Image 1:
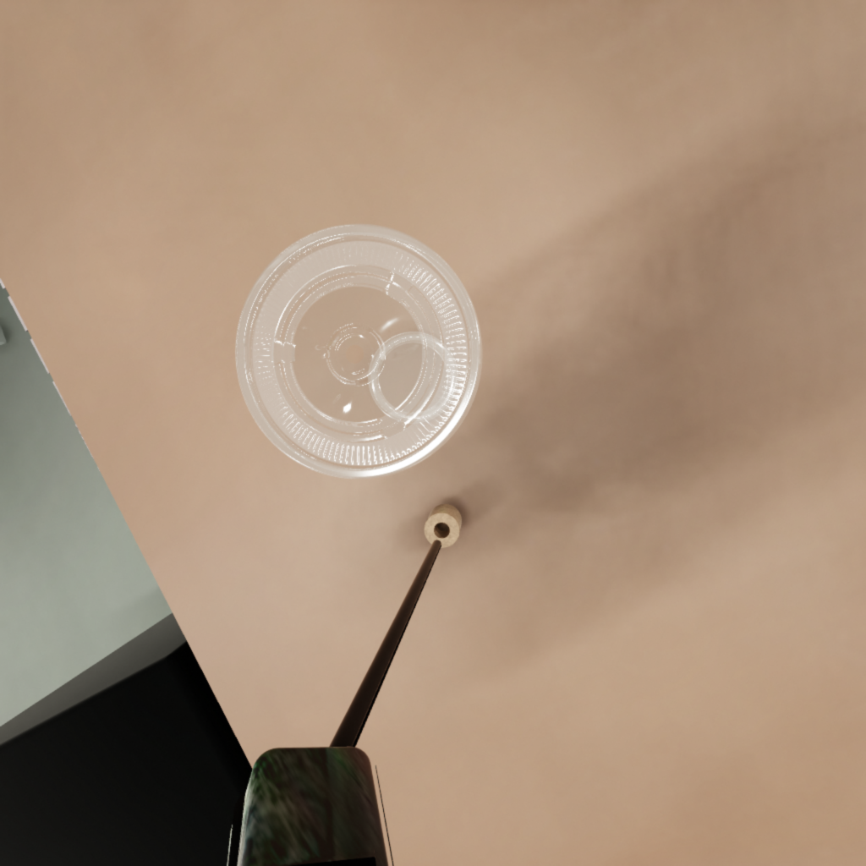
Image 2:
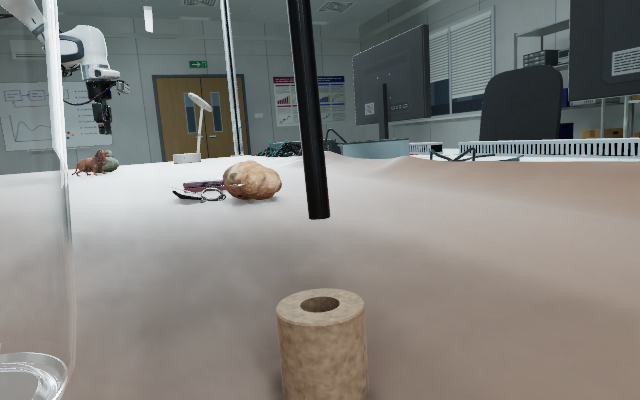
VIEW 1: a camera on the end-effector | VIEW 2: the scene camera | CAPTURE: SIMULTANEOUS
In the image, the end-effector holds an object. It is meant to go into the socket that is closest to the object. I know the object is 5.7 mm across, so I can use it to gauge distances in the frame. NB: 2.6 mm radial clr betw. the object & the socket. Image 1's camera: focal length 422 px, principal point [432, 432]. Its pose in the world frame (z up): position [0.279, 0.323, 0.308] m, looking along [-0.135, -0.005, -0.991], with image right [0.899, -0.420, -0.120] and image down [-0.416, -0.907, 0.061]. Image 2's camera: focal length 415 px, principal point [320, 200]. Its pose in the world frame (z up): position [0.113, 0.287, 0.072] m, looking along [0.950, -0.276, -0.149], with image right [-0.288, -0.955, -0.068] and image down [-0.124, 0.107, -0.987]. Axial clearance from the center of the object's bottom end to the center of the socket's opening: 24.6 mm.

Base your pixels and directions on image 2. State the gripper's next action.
It's lined up and straight, so guide it straight in.
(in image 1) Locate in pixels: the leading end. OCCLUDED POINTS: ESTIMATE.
[437, 544]
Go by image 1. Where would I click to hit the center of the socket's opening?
[441, 530]
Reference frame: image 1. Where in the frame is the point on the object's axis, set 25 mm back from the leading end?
[431, 557]
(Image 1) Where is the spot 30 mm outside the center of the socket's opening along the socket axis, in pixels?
[436, 544]
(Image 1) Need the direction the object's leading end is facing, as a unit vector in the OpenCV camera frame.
[0.15, -0.04, 0.99]
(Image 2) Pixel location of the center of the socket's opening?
[319, 304]
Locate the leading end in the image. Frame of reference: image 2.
[319, 217]
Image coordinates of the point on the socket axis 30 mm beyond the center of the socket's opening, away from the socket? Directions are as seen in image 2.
[312, 197]
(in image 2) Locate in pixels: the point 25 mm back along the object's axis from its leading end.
[310, 122]
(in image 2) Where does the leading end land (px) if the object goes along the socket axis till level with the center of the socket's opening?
[325, 304]
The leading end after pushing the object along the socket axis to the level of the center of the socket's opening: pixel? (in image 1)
[441, 532]
